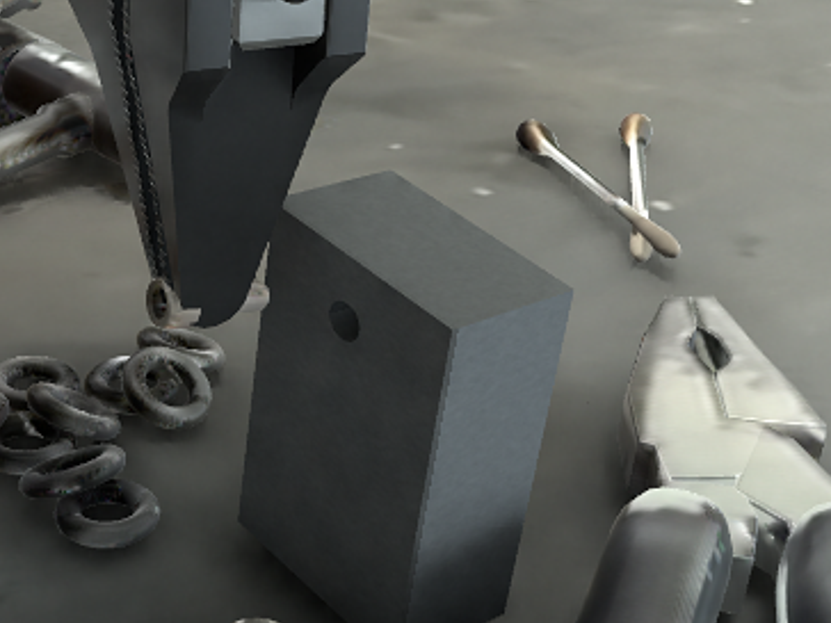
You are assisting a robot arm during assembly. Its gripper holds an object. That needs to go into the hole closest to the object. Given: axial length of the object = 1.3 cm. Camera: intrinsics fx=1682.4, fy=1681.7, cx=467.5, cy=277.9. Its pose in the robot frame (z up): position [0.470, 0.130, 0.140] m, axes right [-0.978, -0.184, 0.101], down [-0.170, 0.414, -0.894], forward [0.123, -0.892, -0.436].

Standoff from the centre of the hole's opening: 14.8 mm
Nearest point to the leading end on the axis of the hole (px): [246, 352]
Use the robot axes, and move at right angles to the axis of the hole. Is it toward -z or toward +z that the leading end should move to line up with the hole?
-z
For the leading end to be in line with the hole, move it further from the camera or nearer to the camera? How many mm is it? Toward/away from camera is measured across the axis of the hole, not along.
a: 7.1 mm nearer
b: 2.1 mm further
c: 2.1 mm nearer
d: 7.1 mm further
d
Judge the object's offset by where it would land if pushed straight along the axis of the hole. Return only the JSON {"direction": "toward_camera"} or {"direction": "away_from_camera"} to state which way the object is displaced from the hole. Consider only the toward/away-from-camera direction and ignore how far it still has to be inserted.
{"direction": "toward_camera"}
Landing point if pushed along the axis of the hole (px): [363, 265]
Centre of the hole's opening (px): [344, 321]
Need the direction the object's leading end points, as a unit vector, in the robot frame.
[-0.67, -0.73, -0.15]
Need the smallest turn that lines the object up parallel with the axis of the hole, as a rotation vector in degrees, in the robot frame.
[-7, 5, 6]
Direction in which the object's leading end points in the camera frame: [0.77, -0.05, 0.63]
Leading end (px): [263, 294]
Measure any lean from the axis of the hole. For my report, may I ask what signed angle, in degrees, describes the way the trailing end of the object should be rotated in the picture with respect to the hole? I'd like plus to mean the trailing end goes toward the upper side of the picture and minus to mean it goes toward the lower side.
-10°
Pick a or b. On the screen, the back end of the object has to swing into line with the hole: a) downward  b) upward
a
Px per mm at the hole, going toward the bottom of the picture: 8.1
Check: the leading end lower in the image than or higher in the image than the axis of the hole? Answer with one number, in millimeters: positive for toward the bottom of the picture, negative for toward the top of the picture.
-5.8
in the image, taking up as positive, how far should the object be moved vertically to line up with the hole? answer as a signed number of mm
-5.8 mm
